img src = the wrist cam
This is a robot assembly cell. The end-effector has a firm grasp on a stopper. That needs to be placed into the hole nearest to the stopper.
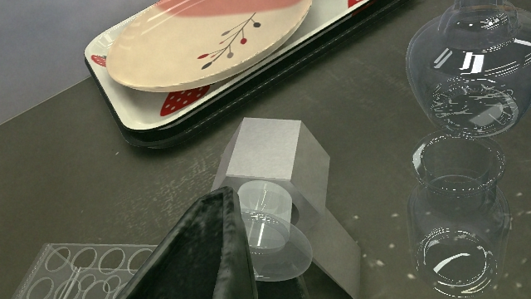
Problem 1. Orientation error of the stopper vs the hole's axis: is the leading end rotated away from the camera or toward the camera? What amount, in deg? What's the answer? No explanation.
Away, 1 deg
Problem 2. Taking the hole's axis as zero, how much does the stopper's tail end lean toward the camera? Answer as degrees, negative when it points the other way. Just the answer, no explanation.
+1
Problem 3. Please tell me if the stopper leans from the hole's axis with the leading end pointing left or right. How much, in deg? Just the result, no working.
Right, 1 deg
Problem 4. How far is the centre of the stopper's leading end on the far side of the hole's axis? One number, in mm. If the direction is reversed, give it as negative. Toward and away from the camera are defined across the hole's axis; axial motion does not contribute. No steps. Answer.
-10.1
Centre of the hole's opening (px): (263, 211)
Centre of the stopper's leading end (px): (264, 198)
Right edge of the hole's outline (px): (298, 219)
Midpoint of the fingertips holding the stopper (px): (226, 247)
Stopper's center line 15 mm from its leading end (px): (256, 233)
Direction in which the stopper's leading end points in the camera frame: [0.19, -0.71, 0.68]
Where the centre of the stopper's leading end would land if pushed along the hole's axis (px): (265, 196)
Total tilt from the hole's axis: 1 deg
